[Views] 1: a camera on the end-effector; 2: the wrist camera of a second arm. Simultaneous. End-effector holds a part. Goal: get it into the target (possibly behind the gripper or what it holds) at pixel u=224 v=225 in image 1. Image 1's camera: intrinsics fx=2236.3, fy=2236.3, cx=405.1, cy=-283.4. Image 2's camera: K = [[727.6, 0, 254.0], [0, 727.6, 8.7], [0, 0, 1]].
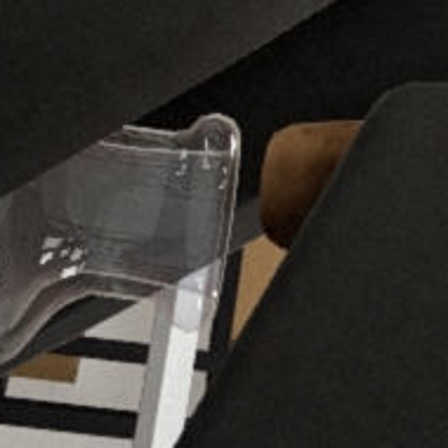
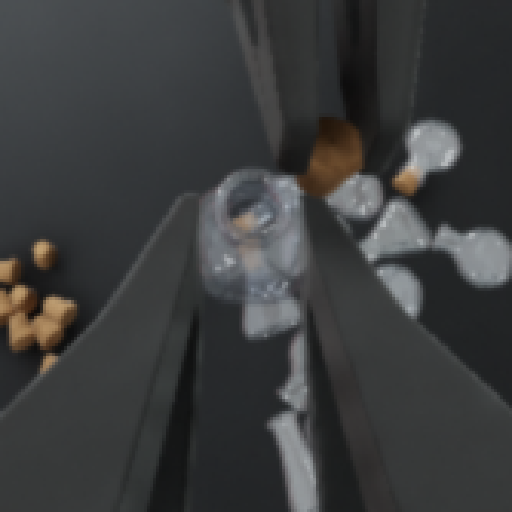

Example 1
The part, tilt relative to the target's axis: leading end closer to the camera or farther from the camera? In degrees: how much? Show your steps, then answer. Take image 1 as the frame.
If it were straight, the part would be seen about 89° from end-on
It's seen about 75° from end-on
Its rear end leans 89 - 75 = 14° closer to the camera, so its leading end points farther from the camera
So: farther, 14 degrees
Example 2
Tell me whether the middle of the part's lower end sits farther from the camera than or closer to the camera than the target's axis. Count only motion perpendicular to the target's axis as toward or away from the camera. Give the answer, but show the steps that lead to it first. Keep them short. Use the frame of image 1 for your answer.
Image 1: leading end at (267, 183), target at (224, 225)
Image 2: leading end at (314, 181), target at (252, 202)
Let g be the gap along the axis, d the offset away from image 1's camera, and s the offset downward in image 1
s ≈ -2.2 mm
In image 1 it looks 1.7 mm out along the axis: 1.0 g + 0.04 d = 1.7
In image 2 it looks 7.8 mm across the axis (right is positive): -0.86 d - 0.52 s = 7.8
Solving: g = 2.0 mm, d = -7.7 mm
So: closer
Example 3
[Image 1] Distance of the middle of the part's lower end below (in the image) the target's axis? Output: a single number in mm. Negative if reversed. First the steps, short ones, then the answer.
Leading end at (267, 183), target at (224, 225)
Gap along the axis ≈ 2.0 mm
Pushed straight in, it lands at (223, 178)
Its miss has a component of 46.4 px up in the image
Scale that way ≈ 21.58 px/mm
Offset = 46.4 / 21.58 = 2.2 mm
So: -2.2
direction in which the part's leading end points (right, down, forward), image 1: [-0.97, -0.06, 0.22]
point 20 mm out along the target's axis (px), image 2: (254, 134)
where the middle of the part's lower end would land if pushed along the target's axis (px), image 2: (313, 187)
